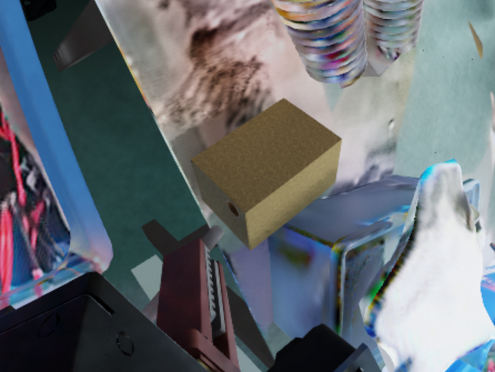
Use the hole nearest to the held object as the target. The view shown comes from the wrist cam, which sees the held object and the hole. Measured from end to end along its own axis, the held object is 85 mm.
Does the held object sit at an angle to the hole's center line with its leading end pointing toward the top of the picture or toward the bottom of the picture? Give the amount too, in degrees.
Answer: 15° up
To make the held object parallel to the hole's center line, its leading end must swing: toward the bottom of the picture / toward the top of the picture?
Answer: down
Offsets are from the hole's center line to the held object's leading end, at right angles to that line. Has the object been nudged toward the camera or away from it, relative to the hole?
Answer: Away from it
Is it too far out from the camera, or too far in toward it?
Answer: Too far out from the camera, 3.5 mm.
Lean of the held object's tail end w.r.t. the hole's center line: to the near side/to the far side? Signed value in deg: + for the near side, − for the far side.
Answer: 7
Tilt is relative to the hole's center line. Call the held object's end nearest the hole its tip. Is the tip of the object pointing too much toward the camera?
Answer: No
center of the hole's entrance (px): [233, 209]
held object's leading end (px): [219, 227]
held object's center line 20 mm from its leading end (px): [193, 260]
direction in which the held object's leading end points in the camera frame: [0.61, -0.69, 0.38]
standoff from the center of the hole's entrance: 9.3 mm
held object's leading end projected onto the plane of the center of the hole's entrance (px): [235, 216]
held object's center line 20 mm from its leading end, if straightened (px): [184, 252]
